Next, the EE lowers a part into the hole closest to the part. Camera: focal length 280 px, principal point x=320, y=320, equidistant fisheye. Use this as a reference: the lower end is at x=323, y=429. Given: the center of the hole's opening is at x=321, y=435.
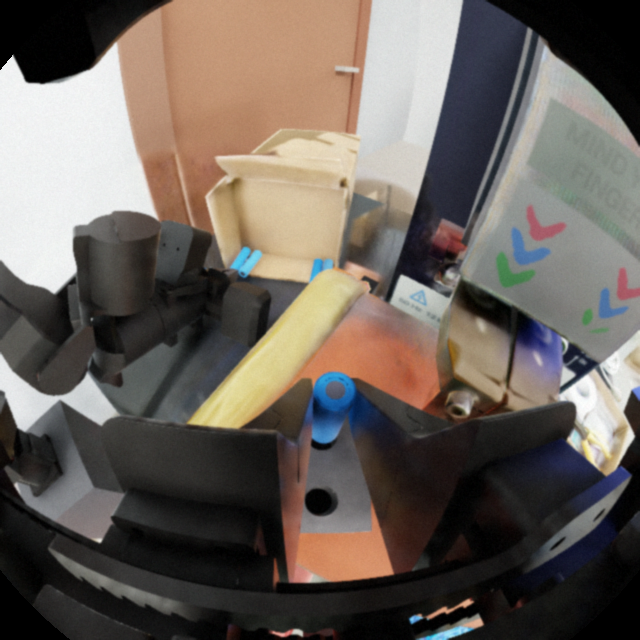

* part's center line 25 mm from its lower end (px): x=328, y=413
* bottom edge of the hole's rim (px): x=321, y=450
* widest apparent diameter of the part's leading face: 29 px
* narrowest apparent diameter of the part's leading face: 27 px
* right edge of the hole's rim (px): x=337, y=435
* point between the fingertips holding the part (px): x=326, y=391
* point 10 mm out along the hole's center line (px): x=323, y=430
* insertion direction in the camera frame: [-0.06, 0.61, 0.79]
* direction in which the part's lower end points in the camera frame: [-0.06, 0.61, 0.79]
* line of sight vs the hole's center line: 14.3 degrees

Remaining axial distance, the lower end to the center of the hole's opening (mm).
Can't tell exactly from nearly end-on: roughly 0 to 2 mm. A look from the side would settle it.
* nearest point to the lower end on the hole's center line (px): x=321, y=435
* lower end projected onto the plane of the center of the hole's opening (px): x=323, y=429

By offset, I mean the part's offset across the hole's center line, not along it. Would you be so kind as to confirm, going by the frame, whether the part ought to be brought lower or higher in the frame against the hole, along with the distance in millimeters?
Lower, 2.8 mm

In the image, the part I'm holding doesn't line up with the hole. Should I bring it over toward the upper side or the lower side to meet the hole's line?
lower
